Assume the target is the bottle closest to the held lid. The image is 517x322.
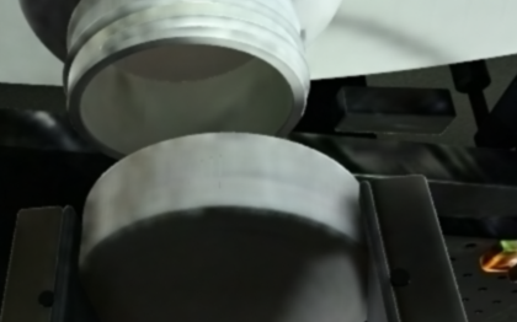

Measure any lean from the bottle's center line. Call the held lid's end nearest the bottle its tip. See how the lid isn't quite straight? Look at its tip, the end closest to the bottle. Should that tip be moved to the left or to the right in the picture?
Left
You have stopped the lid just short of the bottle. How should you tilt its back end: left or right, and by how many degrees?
Right, 2.2°
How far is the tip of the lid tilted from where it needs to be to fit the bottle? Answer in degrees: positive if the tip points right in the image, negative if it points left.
+2.2°
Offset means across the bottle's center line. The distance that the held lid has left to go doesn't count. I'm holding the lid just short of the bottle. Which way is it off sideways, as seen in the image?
Right.
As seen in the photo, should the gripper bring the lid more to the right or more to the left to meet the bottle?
It should bring it more to the left.
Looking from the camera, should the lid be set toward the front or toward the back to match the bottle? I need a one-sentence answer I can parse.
It should be set toward the front.
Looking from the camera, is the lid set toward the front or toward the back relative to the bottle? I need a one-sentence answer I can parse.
It is set toward the back.
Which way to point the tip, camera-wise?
Toward the camera.
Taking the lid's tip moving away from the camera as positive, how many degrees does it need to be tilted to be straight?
-10.8°
